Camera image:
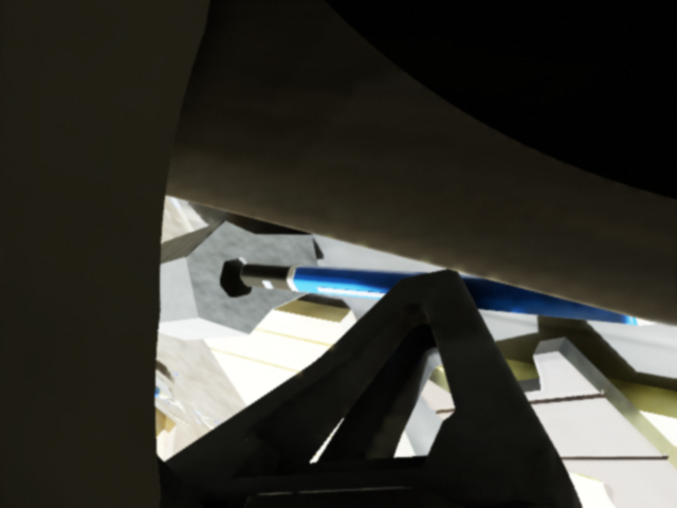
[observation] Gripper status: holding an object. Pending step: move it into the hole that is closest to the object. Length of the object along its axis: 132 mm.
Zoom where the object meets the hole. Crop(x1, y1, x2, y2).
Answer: crop(170, 200, 320, 350)
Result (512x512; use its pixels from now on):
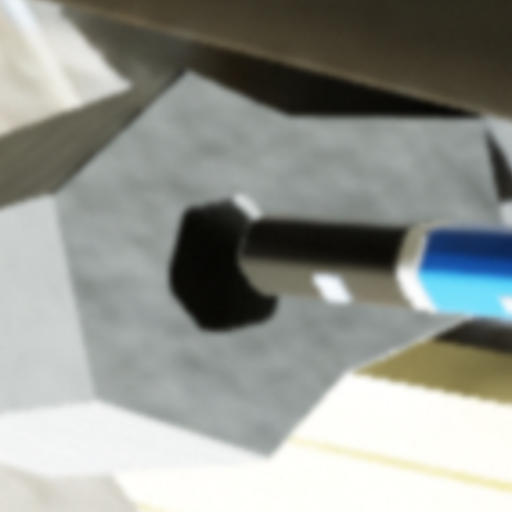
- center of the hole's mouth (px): (228, 265)
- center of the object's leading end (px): (262, 251)
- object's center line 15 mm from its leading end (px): (368, 260)
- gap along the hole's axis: 9.2 mm
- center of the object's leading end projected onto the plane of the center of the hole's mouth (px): (213, 262)
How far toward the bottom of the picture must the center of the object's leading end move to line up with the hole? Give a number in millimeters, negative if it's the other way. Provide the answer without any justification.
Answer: 0.6
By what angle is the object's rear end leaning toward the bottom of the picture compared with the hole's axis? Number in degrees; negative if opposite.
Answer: 10.4
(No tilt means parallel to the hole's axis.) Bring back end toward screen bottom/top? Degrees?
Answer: Toward screen top, 10.4°
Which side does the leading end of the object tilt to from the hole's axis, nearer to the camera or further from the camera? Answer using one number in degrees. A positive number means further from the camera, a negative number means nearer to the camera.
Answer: -6.4
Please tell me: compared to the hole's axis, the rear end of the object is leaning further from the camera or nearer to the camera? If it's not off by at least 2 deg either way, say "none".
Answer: further
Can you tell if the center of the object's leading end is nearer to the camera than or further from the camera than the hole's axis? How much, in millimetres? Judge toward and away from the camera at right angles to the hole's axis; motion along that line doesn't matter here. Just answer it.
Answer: 1.5 mm nearer
